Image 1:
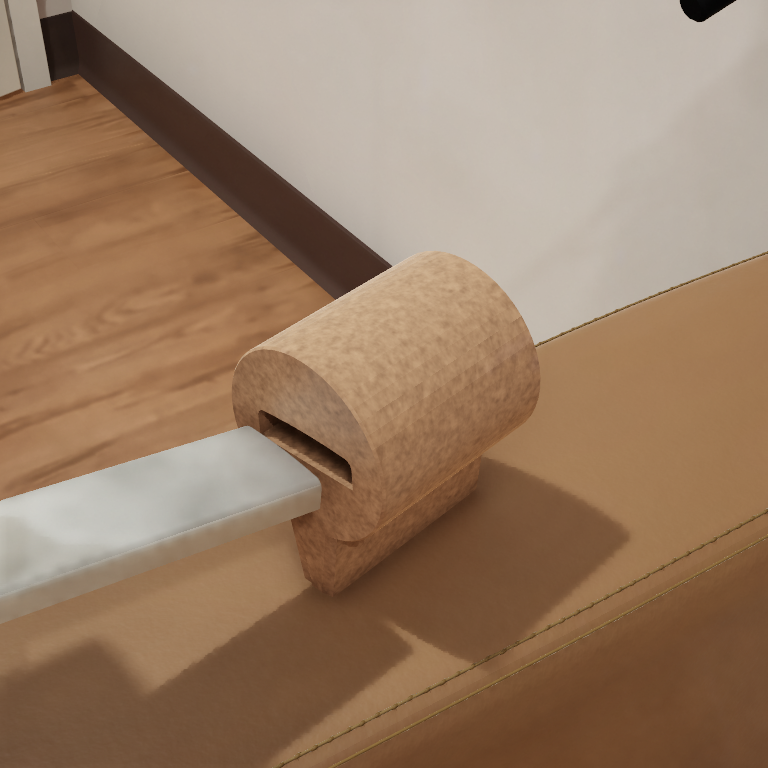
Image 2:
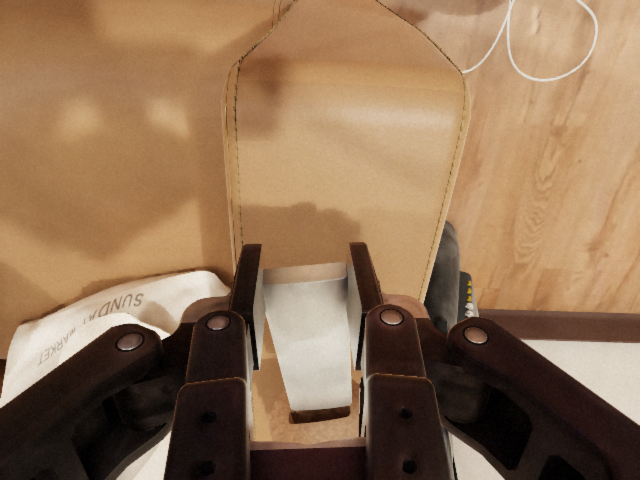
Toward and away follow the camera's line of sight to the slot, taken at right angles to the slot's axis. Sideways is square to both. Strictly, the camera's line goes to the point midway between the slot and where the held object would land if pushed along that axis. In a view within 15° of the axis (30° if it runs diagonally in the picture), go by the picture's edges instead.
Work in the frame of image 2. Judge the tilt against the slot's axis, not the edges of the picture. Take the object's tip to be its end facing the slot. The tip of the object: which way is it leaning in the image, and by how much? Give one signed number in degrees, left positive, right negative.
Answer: 4°
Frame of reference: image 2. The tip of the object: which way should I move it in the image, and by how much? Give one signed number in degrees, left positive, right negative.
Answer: -4°
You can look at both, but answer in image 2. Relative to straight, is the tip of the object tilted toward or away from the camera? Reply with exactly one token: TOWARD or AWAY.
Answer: AWAY
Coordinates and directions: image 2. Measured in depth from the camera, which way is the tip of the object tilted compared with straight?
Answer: Away from the camera
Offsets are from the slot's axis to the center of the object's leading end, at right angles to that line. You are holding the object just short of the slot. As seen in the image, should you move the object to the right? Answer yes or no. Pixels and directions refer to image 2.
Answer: No
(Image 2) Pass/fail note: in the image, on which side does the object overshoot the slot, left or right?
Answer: Right
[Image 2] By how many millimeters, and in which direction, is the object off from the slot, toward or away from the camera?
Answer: 2 mm away from the camera
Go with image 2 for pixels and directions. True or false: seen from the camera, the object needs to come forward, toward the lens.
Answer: True
